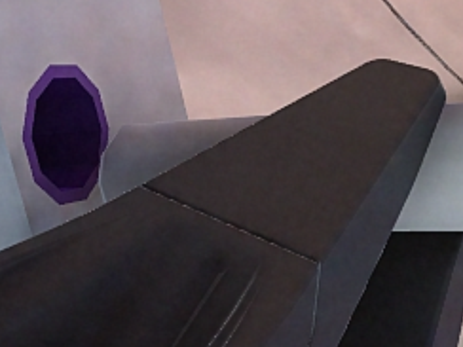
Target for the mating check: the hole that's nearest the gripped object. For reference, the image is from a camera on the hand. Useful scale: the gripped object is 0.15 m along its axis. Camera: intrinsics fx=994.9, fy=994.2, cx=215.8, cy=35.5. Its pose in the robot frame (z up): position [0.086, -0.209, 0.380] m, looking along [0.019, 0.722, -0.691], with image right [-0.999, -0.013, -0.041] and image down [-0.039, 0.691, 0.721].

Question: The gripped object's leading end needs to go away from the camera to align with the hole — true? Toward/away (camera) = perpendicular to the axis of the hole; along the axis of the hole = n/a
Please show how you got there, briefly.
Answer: Leading end at (122, 176), hole at (68, 133)
Gap along the axis ≈ 5.9 mm
Pushed straight in, it lands at (90, 178)
Its miss has a component of 20.3 px away from the camera
Scale that way ≈ 3.77 px/mm
Offset = 20.3 / 3.77 = 5.4 mm
Answer: no
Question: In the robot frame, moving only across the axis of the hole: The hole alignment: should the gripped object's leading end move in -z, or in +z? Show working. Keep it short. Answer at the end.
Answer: Move down in the image ≈ -7.2 mm, along [-0.10, 0.60, 0.79]
Move away from the camera ≈ -5.4 mm, along [-0.45, 0.68, -0.58]
z: -7.2 × 0.79 + -5.4 × -0.58 = -2.6 mm
Answer: -z
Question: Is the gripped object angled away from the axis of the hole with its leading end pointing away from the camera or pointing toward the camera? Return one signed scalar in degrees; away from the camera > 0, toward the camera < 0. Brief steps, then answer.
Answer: If it were straight, the gripped object would be seen about 57° from end-on
It's seen about 55° from end-on
Its back end leans 57 - 55 = 2° toward the camera, so its leading end points away from the camera
Answer: 2
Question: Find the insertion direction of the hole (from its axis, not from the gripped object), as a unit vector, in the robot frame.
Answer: [0.88, 0.42, -0.20]
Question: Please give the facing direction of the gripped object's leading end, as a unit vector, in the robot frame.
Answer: [0.88, 0.42, -0.23]
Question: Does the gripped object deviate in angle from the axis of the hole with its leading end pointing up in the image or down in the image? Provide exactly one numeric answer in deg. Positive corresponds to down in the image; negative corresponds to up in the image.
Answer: -1
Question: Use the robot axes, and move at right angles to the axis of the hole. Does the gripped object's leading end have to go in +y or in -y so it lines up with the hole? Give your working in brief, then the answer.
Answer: Move down in the image ≈ -7.2 mm, along [-0.10, 0.60, 0.79]
Move away from the camera ≈ -5.4 mm, along [-0.45, 0.68, -0.58]
y: -7.2 × 0.6 + -5.4 × 0.68 = -8.0 mm
Answer: -y
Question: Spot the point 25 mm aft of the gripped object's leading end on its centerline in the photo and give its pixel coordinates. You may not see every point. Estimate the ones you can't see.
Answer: (266, 172)
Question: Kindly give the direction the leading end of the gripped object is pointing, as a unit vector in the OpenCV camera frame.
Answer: [-0.87, 0.10, 0.48]
